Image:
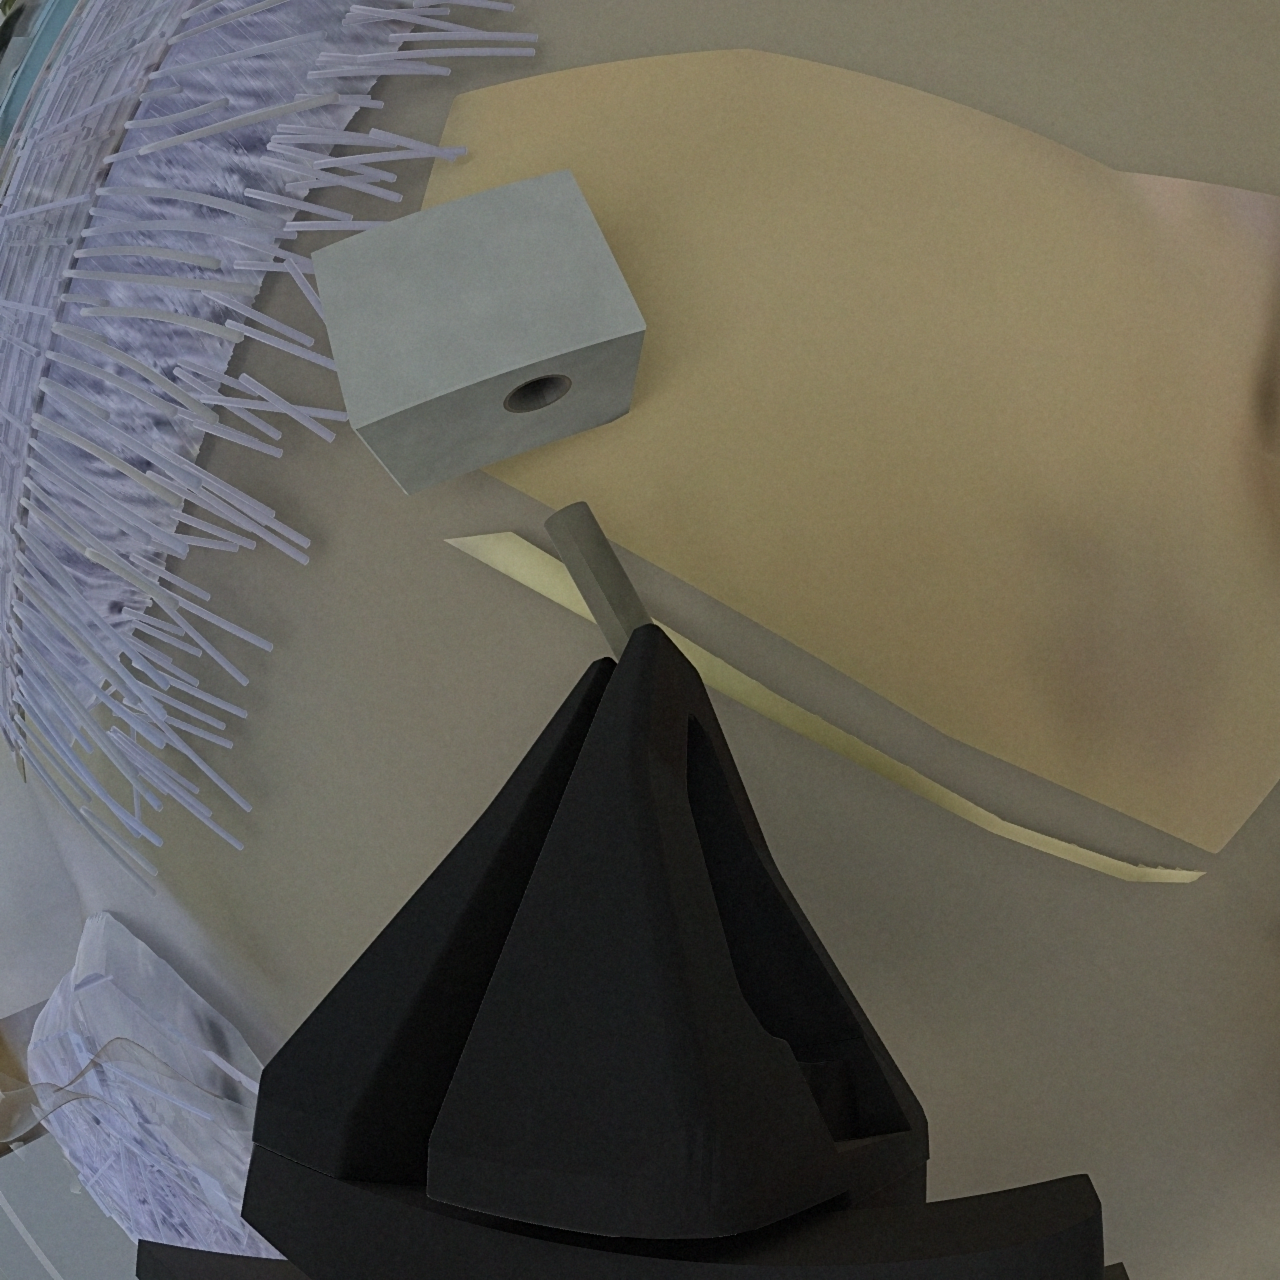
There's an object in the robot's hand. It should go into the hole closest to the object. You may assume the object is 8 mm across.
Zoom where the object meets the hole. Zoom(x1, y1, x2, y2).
zoom(350, 270, 770, 690)
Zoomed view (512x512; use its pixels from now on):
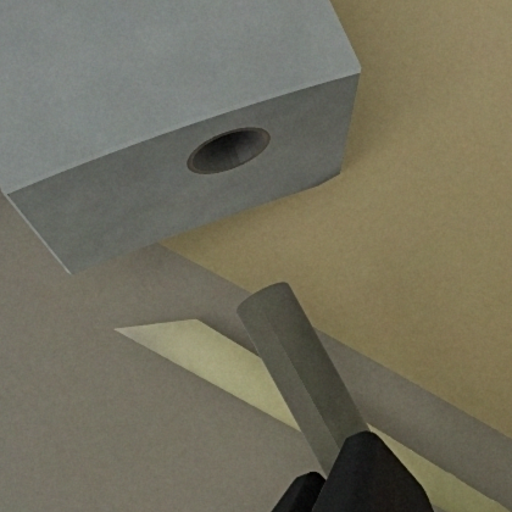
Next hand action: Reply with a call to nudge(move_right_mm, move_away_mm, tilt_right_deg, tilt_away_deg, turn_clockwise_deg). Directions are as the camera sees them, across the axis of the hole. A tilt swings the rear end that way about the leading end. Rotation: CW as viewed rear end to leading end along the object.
nudge(2.9, -1.6, -8, -2, 0)
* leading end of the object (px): (261, 296)
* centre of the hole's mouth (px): (228, 151)
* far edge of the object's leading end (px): (263, 302)
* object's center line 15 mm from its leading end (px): (315, 393)
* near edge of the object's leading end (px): (258, 289)
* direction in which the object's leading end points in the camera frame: [-0.49, -0.87, 0.01]
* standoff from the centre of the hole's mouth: 21.0 mm
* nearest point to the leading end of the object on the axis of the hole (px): (280, 285)
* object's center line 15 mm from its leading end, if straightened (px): (300, 400)
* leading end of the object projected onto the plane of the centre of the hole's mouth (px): (211, 163)
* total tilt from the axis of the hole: 8 degrees
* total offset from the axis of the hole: 3.3 mm
